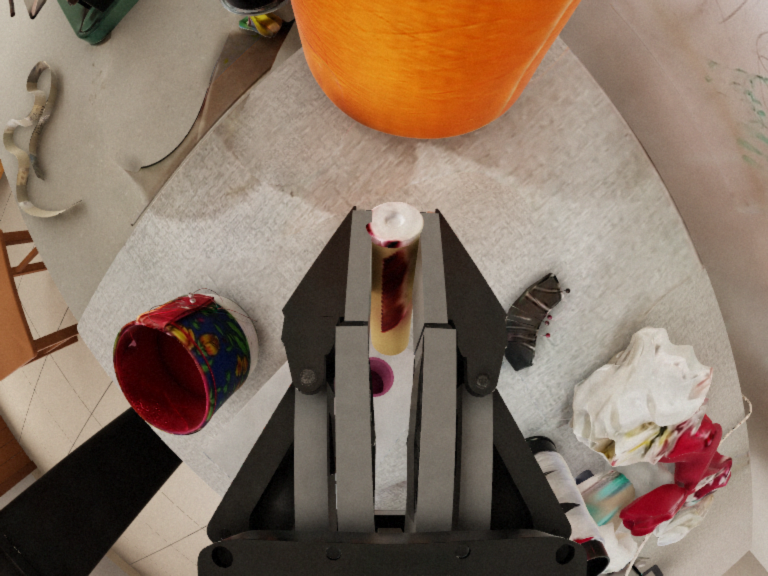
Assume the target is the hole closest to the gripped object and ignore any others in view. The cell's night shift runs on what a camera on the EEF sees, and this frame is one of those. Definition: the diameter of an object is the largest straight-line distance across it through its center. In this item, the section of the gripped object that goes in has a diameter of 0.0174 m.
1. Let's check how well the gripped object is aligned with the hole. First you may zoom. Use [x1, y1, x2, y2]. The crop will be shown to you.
[320, 220, 550, 450]
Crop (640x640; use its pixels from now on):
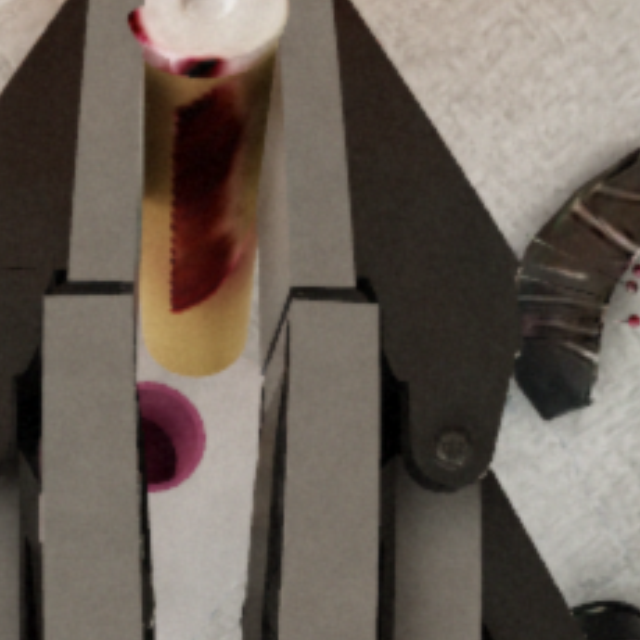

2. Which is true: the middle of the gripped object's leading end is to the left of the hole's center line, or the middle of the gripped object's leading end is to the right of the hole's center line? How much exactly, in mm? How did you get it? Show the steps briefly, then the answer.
Leading end at [195, 331], hole at [149, 436]
Gap along the axis ≈ 35.3 mm
Pushed straight in, it lands at [151, 397]
Its miss has a component of 1.3 px to the right
Scale that way ≈ 5.08 px/mm
Offset = 1.3 / 5.08 = 0.3 mm
Answer: right, 0.3 mm

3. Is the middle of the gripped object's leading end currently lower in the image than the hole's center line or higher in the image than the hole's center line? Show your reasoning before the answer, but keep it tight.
Leading end at [195, 331], hole at [149, 436]
Gap along the axis ≈ 35.3 mm
Pushed straight in, it lands at [151, 397]
Its miss has a component of 39.1 px toward the top of the picture
Scale that way ≈ 4.91 px/mm
Offset = 39.1 / 4.91 = 8.0 mm
Answer: higher

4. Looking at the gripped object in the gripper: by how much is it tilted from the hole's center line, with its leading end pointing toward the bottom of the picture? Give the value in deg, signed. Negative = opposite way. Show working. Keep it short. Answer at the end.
Leading end at [195, 331]
50 mm back along its center line: [202, 129]
If it were straight, that would be at [295, 178]
The difference has a component of 45.7 px toward the top of the picture
At about 7.01 px/mm, that's 45.7 / 7.01 = 6.5 mm
Its back end leans asin(6.5 / 50) = 7° that way, so its leading end points toward the bottom of the picture
Answer: 7

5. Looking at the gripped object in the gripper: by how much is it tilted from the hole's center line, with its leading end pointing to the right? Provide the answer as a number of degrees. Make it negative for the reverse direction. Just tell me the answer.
13
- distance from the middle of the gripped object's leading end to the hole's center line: 8.0 mm
